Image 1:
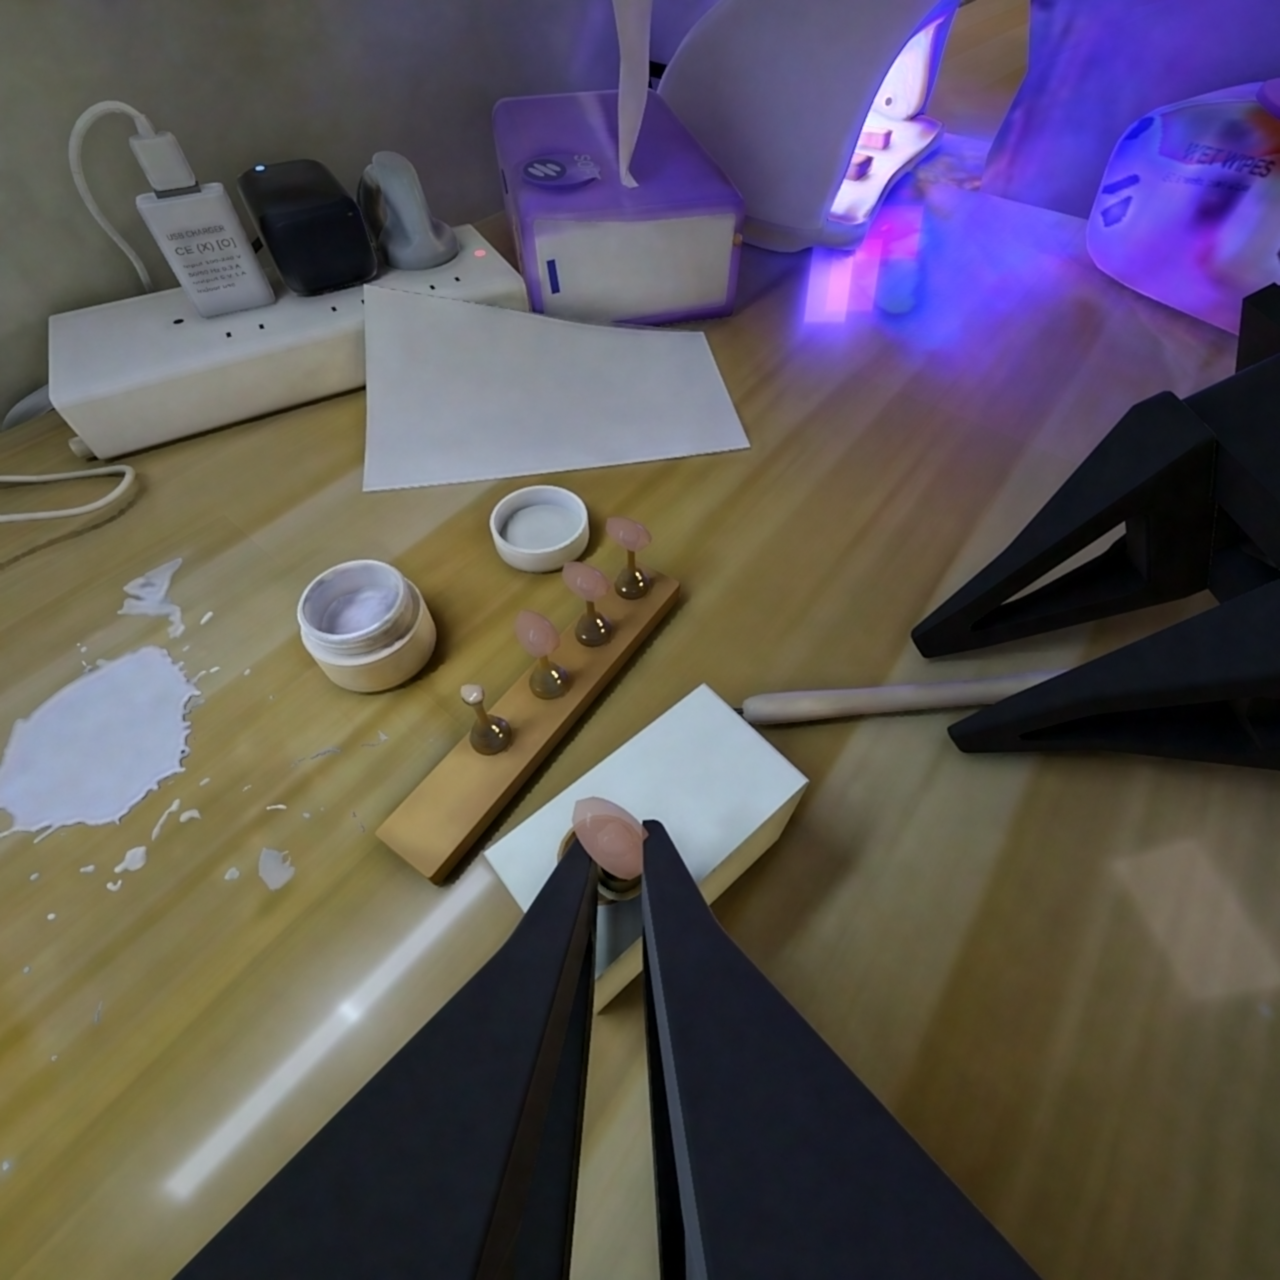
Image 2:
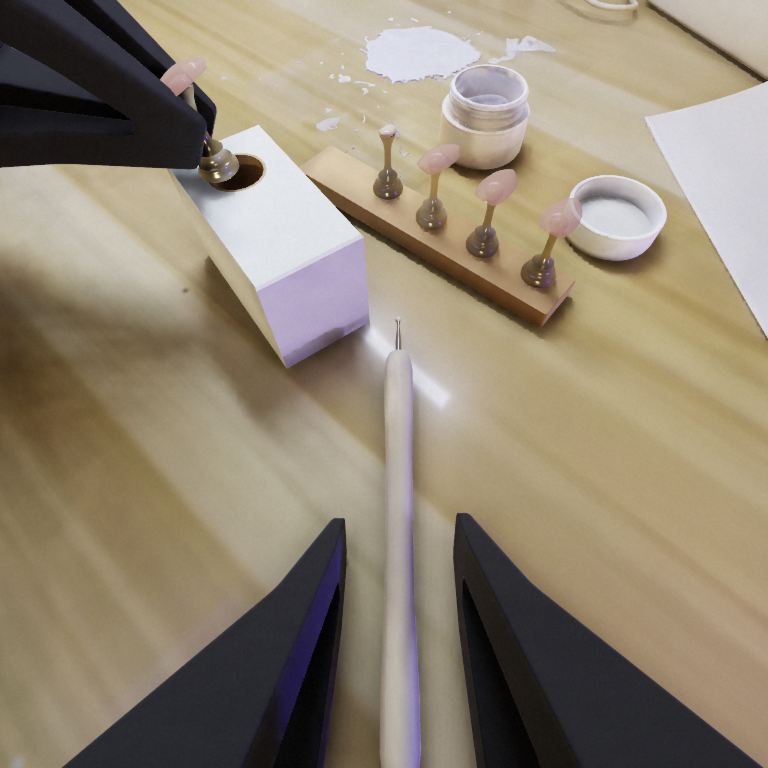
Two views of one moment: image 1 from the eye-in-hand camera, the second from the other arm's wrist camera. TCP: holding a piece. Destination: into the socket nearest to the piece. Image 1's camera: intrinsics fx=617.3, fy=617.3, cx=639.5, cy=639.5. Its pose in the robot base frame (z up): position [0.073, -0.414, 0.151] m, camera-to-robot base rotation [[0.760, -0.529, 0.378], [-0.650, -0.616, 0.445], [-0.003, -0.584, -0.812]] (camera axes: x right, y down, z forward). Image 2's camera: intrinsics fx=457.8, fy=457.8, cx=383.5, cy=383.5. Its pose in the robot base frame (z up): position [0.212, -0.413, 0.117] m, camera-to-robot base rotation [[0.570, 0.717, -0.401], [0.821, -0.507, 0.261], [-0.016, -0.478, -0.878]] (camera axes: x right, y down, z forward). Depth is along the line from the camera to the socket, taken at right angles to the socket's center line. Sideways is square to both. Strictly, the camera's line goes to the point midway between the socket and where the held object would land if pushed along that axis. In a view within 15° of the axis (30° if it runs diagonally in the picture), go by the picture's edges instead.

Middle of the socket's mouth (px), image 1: (601, 858)

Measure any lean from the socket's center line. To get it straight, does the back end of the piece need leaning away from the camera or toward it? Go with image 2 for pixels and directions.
Toward the camera

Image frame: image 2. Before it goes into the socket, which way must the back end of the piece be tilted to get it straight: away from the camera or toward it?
The back end must be tilted 3° toward the camera.
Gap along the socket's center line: 3.1 mm
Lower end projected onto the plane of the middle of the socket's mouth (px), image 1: (621, 872)
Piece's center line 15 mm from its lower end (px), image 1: (618, 851)
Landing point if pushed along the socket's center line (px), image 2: (223, 180)
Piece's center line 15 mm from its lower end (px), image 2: (195, 117)
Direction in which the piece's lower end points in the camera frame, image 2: [0.11, 0.49, 0.87]
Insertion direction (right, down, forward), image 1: [0.00, 0.58, 0.81]

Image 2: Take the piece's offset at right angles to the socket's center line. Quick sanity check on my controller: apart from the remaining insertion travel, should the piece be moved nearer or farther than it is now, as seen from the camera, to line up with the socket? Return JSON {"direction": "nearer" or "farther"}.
{"direction": "farther"}

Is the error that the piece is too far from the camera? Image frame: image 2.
No
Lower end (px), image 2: (220, 170)
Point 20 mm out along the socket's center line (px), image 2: (213, 101)
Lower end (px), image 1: (621, 868)

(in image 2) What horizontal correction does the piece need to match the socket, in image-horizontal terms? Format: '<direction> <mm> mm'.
right 4.2 mm

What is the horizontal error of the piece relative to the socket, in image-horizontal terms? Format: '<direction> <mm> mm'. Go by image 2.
left 4.2 mm
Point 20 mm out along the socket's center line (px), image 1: (595, 822)

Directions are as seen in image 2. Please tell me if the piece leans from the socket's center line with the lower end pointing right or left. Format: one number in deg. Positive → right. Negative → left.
+5

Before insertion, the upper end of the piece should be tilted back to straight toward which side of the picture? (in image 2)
Right
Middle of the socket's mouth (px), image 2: (236, 171)
